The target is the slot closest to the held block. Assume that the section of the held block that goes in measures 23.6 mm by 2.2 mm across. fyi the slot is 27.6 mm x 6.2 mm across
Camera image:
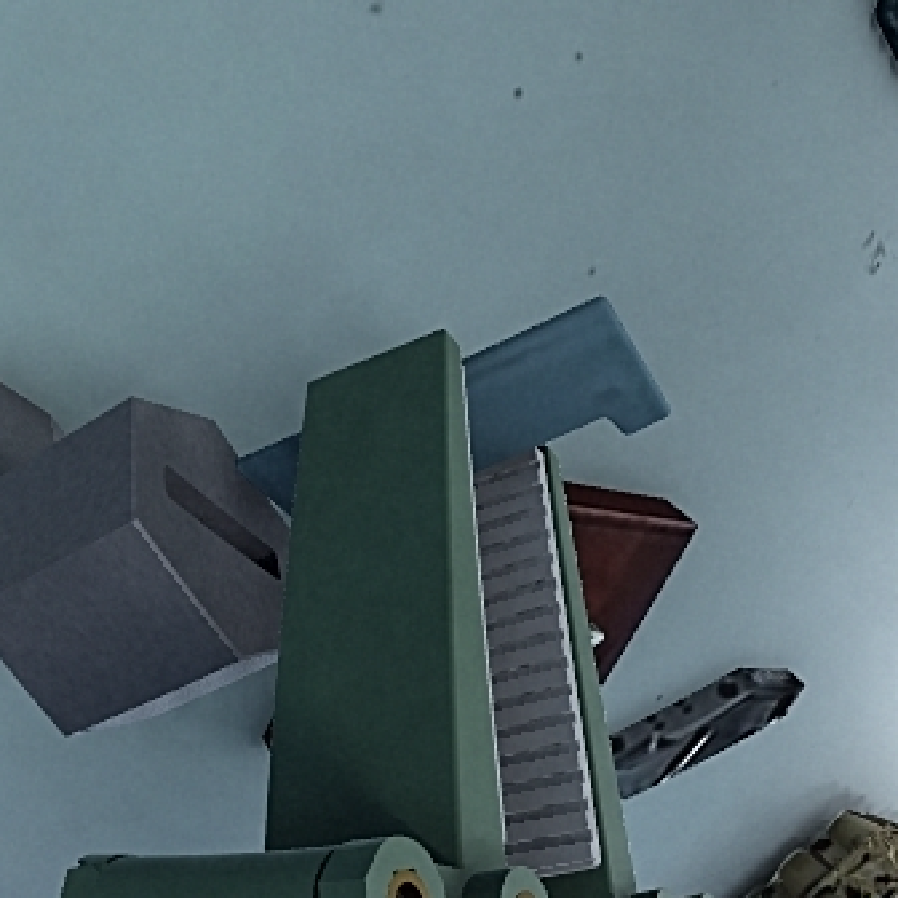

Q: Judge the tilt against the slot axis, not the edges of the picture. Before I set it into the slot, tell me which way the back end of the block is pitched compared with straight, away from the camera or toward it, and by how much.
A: Toward the camera by 7.4°

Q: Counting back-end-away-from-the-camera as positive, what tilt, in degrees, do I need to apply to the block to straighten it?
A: 7.4 degrees

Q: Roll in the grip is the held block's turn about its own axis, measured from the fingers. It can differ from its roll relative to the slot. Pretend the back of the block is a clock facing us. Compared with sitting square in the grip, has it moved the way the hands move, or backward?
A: It has moved the way the hands move, 3.6°.

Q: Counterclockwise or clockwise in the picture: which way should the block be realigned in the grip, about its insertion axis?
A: counterclockwise

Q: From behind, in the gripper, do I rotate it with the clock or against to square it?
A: against

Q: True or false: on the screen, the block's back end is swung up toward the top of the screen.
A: False

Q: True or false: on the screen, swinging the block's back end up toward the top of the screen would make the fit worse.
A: False

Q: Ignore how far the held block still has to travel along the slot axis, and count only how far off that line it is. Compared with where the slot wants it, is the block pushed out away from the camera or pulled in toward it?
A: Pushed out

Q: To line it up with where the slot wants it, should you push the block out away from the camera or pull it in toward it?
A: Pull in

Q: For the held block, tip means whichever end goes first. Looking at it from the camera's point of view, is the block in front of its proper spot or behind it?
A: behind
